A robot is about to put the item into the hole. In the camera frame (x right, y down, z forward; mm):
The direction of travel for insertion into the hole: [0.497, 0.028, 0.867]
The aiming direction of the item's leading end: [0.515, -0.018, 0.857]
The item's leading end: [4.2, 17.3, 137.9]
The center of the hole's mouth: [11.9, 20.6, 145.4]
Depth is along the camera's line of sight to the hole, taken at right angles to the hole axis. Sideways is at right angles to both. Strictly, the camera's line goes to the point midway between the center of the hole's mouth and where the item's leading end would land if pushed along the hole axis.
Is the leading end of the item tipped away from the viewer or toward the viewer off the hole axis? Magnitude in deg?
Toward, 1.7 deg
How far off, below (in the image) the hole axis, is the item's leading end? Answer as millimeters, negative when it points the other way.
-3.6
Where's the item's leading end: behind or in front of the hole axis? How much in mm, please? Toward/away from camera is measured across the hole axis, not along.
Behind, 2.0 mm
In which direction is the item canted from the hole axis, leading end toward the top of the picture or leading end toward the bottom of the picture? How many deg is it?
Up, 2.3 deg
